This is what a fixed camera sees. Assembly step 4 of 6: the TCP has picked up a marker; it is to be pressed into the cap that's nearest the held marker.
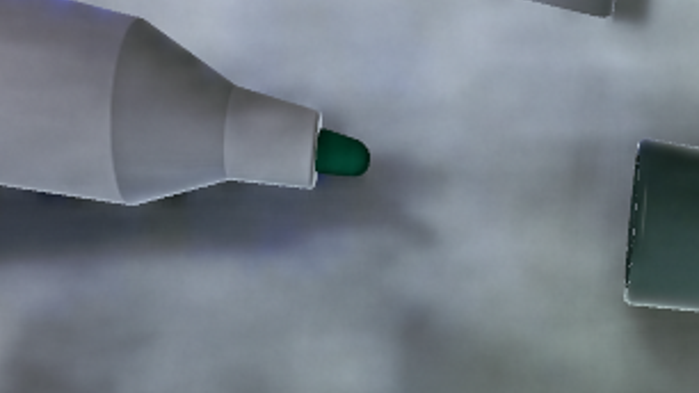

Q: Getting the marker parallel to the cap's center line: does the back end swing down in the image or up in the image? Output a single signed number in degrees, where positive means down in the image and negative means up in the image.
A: +4
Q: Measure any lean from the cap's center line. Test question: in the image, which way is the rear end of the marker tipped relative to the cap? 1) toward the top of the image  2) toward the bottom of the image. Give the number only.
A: 1
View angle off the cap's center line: 88 deg
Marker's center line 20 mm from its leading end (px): [70, 99]
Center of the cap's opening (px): [631, 222]
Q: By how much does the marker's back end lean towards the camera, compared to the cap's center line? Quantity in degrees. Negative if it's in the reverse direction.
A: +14
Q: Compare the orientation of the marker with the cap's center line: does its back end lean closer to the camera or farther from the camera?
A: Closer
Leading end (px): [369, 161]
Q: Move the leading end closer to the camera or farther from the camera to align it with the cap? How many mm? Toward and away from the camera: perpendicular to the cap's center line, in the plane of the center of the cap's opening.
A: Hard to tell from this view: probably between 11 mm closer and 13 mm farther. A closer look or another angle would help.
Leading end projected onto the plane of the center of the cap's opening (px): [633, 200]
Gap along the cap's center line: 24 mm
